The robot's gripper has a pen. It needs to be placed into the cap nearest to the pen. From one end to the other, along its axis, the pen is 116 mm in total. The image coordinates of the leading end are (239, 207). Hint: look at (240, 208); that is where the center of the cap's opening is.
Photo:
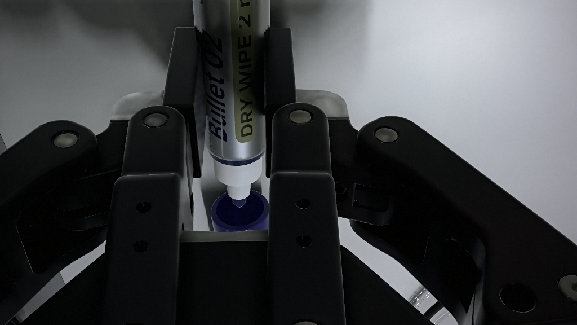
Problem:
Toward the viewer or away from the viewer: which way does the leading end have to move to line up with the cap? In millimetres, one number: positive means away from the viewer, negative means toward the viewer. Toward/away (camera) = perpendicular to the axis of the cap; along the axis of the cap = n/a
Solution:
0
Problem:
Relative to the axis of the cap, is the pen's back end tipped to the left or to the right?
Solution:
right
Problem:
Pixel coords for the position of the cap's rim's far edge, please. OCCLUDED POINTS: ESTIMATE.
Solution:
(237, 192)
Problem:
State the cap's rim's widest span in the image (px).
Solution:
48 px
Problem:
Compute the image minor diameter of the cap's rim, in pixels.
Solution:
34 px
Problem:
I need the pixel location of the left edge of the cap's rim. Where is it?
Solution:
(215, 211)
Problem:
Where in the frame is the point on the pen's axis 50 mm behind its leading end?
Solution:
(234, 75)
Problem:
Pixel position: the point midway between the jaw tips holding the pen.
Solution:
(235, 58)
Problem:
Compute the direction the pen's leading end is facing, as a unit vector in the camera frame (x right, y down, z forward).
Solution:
[-0.02, 0.75, 0.66]
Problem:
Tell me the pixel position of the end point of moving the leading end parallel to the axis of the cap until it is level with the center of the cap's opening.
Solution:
(239, 209)
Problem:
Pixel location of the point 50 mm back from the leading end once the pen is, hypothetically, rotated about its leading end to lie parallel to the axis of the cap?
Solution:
(221, 77)
